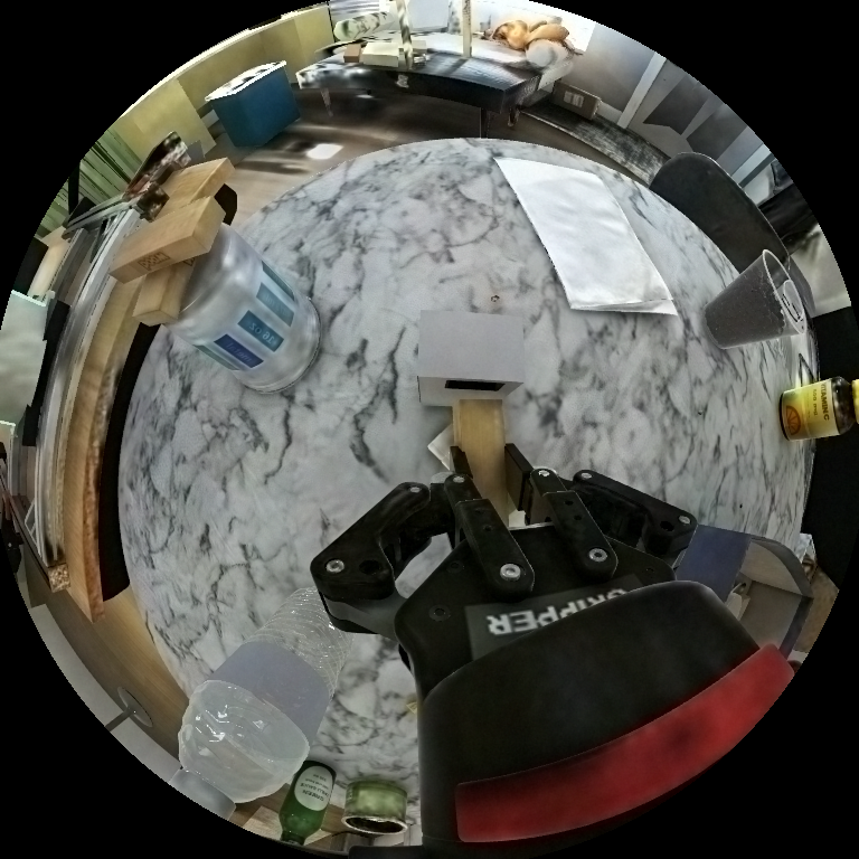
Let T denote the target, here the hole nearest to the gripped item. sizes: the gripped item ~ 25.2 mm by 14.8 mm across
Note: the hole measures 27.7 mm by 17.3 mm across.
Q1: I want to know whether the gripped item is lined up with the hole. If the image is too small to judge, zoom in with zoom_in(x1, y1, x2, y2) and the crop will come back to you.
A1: zoom_in(400, 370, 570, 540)
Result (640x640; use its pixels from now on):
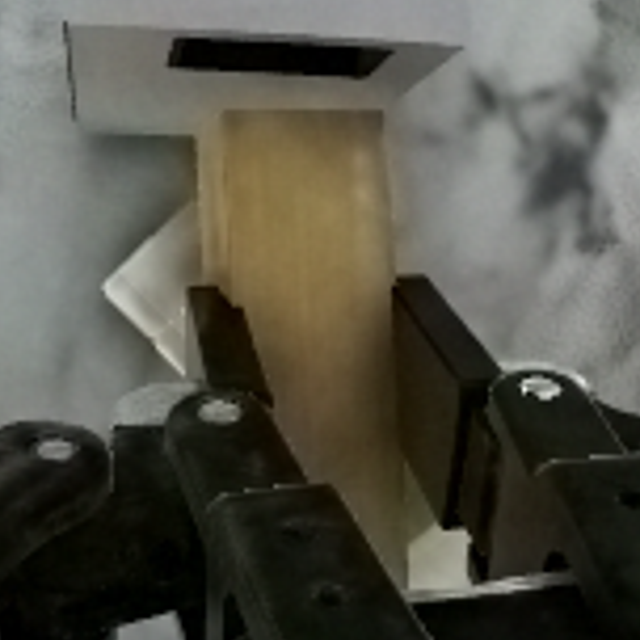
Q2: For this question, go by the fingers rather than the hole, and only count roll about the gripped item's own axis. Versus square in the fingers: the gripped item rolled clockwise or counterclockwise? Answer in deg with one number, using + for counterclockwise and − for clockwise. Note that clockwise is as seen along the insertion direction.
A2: -9.6
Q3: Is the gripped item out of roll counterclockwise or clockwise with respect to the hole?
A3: clockwise
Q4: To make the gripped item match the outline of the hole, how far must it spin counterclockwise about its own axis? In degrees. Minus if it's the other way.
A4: 10.4
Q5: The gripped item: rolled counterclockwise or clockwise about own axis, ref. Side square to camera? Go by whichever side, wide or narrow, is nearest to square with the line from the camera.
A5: clockwise
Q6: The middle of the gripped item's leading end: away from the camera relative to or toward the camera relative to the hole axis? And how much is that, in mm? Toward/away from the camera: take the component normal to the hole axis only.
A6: Unclear from this view: probably between 1.0 mm away and 13.0 mm away. A closer look or another angle would help.
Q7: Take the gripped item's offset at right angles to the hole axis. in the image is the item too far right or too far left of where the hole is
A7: too far right
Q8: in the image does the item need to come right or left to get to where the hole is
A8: left
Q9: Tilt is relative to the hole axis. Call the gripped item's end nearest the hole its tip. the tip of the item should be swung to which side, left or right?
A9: right
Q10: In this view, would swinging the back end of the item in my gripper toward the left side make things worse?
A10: No
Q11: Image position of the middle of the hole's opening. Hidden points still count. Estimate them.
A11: [276, 58]
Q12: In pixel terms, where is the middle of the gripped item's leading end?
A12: [288, 118]
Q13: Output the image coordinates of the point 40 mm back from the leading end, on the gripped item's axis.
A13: [304, 389]
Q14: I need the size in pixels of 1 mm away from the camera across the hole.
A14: 1.6
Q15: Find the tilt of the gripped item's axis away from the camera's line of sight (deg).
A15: 79.1 deg
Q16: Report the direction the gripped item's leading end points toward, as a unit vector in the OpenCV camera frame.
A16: [-0.04, -0.99, 0.11]
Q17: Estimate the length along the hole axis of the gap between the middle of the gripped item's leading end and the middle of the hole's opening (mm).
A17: 7.3 mm
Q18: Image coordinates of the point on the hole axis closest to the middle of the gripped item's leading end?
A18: [275, 108]
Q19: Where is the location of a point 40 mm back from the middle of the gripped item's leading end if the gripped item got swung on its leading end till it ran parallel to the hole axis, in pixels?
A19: [281, 389]
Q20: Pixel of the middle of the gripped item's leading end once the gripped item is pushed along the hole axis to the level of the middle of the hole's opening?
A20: [288, 71]
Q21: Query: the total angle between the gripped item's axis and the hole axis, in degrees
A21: 4.9 deg
